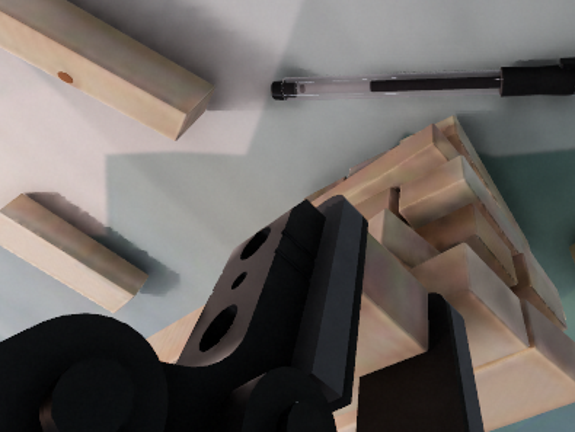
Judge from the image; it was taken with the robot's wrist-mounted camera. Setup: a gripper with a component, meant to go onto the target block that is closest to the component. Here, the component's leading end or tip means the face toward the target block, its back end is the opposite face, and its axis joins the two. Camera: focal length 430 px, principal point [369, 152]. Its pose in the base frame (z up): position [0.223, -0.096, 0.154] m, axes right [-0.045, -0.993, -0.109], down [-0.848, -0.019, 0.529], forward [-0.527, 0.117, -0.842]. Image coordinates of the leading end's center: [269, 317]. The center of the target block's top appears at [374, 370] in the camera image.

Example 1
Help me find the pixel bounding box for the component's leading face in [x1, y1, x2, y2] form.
[140, 215, 429, 387]

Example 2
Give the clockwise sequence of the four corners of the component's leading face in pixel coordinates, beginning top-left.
[140, 340], [354, 215], [429, 289], [211, 387]

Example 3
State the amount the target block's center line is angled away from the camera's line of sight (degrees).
59°

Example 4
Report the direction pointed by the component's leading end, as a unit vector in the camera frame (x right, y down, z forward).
[0.10, -0.52, 0.85]

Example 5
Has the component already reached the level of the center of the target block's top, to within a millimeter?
yes

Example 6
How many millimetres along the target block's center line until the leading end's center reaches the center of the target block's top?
1 mm

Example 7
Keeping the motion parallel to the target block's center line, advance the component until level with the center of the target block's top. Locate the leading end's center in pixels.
[271, 314]

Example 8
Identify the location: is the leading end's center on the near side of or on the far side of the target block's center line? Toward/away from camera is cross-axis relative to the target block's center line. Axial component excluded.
near side

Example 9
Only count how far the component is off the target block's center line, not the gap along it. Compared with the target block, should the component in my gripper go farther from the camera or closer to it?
It should go farther from the camera.

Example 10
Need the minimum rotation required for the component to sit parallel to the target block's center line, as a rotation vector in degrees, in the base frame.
[0, 0, 0]

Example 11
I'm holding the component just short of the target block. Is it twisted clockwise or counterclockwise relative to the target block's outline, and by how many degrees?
Clockwise, 2 degrees.

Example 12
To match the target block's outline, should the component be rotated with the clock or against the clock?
against

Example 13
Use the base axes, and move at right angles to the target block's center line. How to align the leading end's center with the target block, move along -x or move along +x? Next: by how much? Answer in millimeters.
-x, 20 mm

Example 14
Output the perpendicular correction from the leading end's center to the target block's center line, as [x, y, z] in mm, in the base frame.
[-20.0, -24.3, 0.0]

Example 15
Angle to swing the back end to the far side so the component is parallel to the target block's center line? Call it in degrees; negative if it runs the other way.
0

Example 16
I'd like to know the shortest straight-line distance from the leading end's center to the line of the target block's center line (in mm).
31 mm
